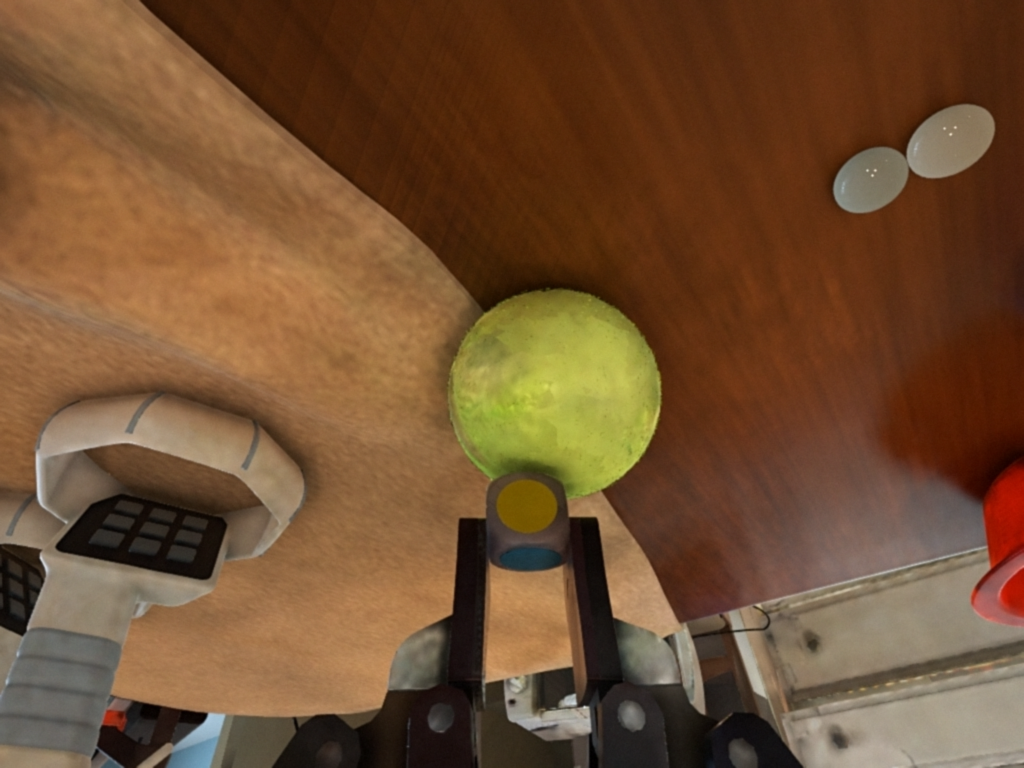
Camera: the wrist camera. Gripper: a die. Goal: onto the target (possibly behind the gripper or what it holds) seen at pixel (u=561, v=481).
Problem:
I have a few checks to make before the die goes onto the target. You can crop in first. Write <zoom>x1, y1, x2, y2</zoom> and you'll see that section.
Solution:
<zoom>400, 410, 650, 660</zoom>
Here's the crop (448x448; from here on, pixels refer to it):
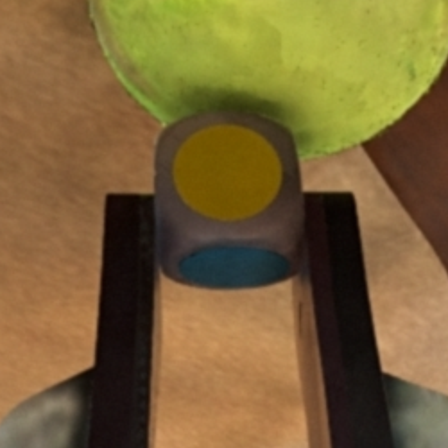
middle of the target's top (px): [289, 128]
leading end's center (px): [224, 140]
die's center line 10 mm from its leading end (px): [226, 204]
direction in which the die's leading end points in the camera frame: [-0.02, -0.77, 0.63]
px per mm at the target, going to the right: 6.6
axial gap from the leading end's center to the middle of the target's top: 2.7 mm
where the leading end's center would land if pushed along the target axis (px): [223, 125]
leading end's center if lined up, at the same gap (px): [290, 144]
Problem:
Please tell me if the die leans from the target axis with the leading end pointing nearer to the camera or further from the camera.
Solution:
nearer
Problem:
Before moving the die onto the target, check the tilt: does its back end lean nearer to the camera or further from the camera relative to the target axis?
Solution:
further
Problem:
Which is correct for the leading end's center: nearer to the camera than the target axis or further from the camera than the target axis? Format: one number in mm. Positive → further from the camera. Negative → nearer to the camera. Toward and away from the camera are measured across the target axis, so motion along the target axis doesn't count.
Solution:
-2.0
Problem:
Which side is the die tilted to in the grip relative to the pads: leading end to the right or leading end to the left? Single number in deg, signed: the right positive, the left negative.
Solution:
-1.0
